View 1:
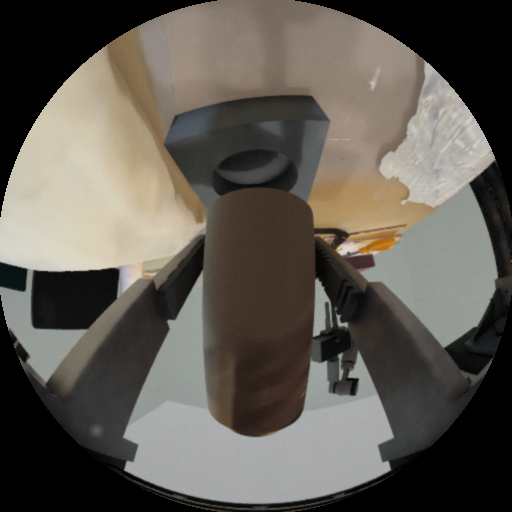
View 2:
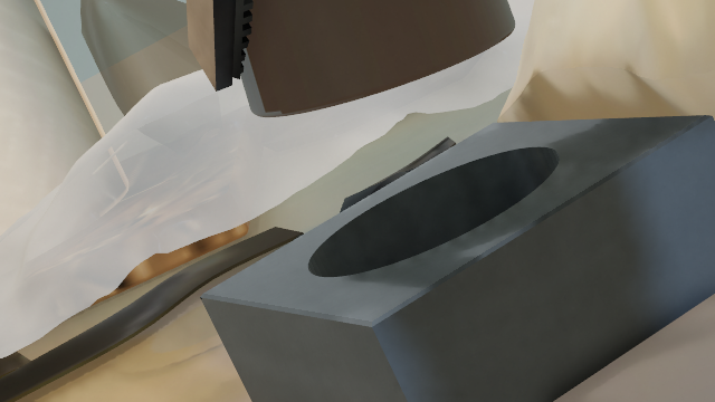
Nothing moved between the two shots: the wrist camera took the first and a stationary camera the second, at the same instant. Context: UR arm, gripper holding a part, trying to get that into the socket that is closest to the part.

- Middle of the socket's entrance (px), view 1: [255, 181]
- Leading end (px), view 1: [260, 217]
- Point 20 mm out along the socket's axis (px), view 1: [258, 206]
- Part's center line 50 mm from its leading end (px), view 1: [258, 314]
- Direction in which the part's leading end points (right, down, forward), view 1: [0.02, -0.96, 0.27]
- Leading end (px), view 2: [384, 72]
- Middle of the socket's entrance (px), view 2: [432, 210]
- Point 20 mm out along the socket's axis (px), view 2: [393, 125]
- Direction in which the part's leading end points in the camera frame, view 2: [0.32, 0.93, 0.19]
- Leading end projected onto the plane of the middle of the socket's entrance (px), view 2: [449, 212]
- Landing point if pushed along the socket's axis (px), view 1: [254, 173]
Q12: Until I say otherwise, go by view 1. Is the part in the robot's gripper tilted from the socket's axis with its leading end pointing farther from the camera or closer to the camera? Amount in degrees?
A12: Farther, 1°
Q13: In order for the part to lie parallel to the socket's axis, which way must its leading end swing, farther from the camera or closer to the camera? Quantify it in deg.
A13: Closer, 1°
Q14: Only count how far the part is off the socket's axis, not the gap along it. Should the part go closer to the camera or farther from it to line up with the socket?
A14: Farther
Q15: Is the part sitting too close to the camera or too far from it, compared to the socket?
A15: Too close
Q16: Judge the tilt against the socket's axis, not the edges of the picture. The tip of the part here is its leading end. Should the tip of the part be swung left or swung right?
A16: It should be swung left.
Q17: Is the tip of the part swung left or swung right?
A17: It's swung right.
